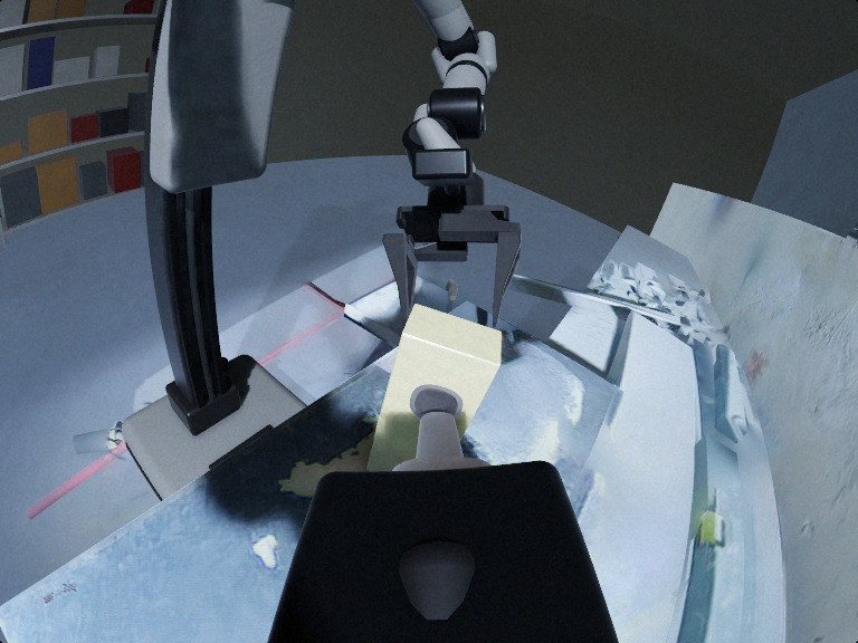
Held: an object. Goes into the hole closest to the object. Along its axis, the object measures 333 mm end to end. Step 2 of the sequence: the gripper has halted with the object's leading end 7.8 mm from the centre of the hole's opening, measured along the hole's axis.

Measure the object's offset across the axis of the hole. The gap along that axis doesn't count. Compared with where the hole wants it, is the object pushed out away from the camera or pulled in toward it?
Pushed out
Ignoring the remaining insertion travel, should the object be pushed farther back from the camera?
No.
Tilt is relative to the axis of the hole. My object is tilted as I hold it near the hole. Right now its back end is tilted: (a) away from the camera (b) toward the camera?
a
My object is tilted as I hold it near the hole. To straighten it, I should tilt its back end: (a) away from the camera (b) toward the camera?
b
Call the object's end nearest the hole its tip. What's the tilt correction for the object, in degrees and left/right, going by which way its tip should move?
14° right
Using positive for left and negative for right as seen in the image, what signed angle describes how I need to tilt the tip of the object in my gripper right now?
-14°
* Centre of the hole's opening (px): (435, 405)
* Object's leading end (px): (437, 420)
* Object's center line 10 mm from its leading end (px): (438, 438)
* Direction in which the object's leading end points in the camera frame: [-0.04, -0.71, 0.71]
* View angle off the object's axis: 61 degrees
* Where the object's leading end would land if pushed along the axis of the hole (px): (439, 409)
